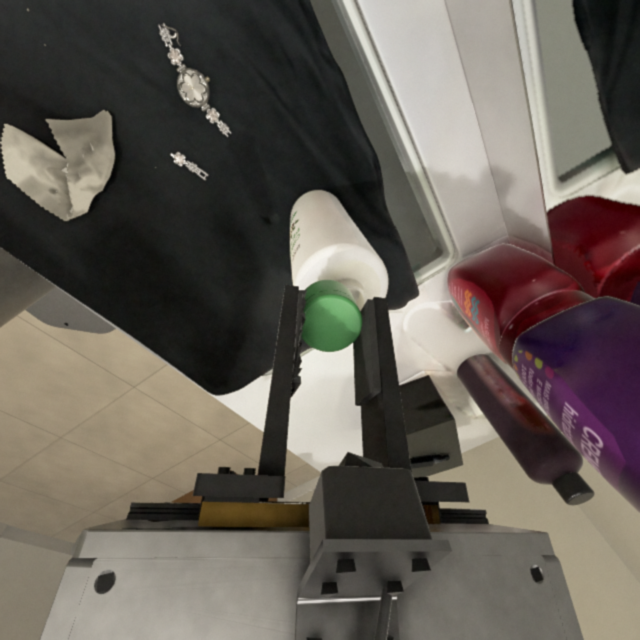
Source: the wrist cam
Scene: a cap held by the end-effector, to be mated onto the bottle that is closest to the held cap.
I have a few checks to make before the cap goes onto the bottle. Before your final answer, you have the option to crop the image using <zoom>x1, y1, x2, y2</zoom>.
<zoom>230, 190, 400, 360</zoom>
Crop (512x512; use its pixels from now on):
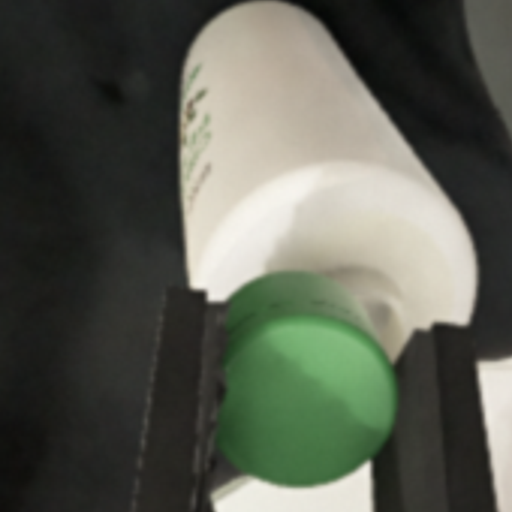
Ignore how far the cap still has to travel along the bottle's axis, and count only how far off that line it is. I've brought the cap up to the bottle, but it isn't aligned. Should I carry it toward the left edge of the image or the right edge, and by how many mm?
The right edge, 12.6 mm
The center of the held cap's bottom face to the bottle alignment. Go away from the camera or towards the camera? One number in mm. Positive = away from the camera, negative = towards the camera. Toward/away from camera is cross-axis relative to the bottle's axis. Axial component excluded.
13.5
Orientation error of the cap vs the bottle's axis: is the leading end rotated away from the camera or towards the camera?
away
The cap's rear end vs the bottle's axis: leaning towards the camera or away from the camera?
towards
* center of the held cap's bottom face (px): (289, 350)
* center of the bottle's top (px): (353, 342)
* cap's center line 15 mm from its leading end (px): (297, 382)
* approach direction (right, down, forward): [-0.12, -0.55, 0.83]
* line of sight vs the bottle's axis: 32°
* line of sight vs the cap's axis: 23°
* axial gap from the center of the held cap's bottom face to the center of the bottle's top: 16.8 mm
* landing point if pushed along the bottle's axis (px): (278, 308)
